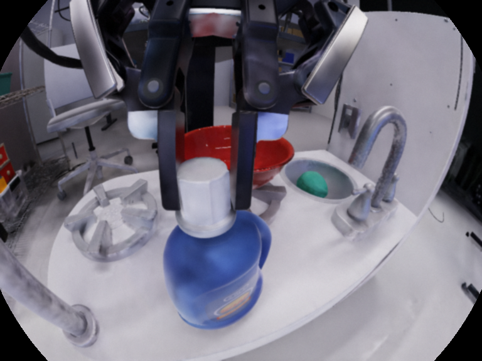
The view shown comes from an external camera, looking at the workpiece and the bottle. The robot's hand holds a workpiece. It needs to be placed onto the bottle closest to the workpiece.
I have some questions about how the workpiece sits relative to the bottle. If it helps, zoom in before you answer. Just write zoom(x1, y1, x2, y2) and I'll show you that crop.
zoom(130, 150, 250, 270)
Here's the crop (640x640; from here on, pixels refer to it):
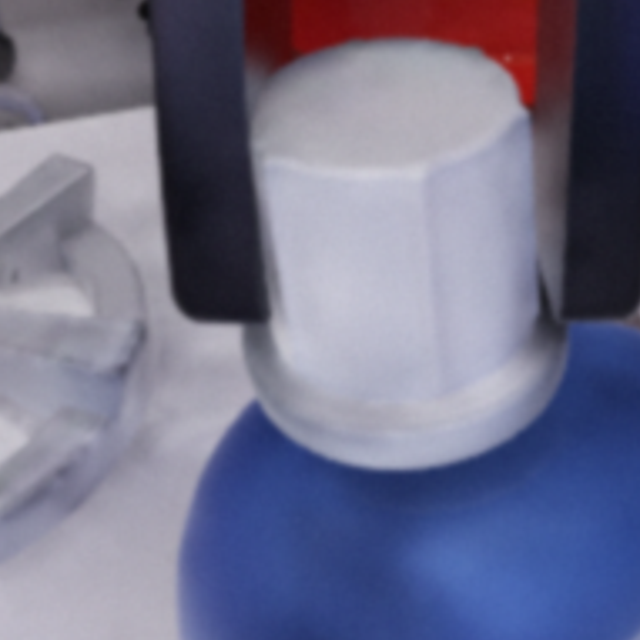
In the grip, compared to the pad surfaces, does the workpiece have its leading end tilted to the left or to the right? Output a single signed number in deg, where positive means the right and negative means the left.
4
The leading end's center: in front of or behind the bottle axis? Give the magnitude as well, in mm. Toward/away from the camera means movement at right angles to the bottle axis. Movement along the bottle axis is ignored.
Behind, 1.6 mm
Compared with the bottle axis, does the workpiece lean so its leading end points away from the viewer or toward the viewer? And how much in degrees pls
0°
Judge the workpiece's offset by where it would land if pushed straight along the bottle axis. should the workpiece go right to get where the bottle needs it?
yes
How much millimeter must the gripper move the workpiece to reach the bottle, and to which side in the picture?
2.0 mm to the right
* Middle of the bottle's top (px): (435, 399)
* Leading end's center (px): (407, 350)
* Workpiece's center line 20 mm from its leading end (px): (384, 143)
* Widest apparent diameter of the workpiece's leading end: 317 px
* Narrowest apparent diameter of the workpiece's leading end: 219 px
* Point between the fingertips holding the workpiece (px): (410, 276)
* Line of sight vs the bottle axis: 43°
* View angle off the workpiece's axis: 46°
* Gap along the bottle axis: 4.4 mm
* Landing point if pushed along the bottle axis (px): (411, 387)
